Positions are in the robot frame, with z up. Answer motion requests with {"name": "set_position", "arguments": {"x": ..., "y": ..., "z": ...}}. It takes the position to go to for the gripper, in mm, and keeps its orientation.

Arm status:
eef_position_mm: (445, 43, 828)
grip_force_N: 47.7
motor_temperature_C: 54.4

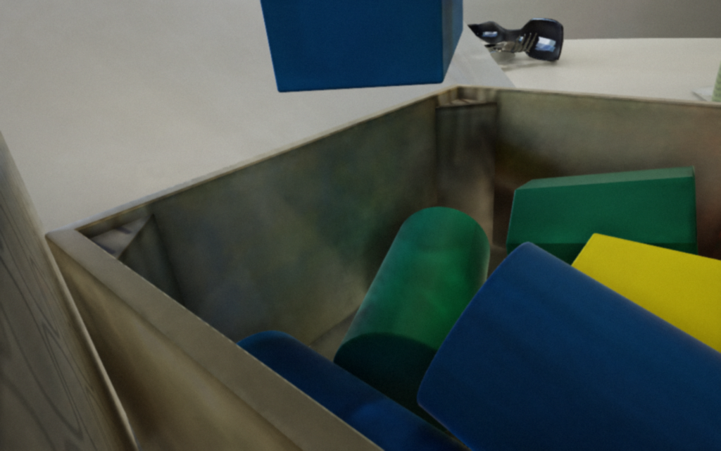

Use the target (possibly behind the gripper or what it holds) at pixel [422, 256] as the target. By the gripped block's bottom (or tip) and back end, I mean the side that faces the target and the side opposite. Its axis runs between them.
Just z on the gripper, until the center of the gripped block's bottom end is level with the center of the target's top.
{"name": "set_position", "arguments": {"x": 445, "y": 43, "z": 782}}
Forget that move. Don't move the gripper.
{"name": "set_position", "arguments": {"x": 445, "y": 43, "z": 828}}
